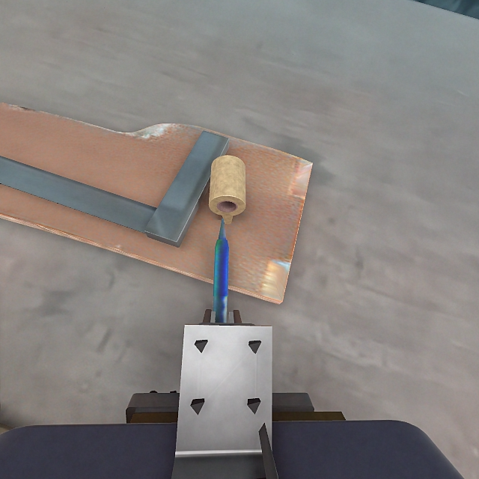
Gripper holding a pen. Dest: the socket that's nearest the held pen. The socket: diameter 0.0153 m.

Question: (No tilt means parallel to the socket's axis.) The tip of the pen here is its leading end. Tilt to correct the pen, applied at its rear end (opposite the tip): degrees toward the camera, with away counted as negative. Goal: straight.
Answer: 12°
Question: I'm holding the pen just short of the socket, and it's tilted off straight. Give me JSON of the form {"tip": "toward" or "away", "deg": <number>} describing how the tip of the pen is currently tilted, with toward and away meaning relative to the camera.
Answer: {"tip": "toward", "deg": 12}
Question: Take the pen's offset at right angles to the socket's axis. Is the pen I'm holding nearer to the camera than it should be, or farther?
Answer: It's farther than it should be.
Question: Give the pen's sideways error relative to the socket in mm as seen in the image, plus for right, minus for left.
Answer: -3 mm
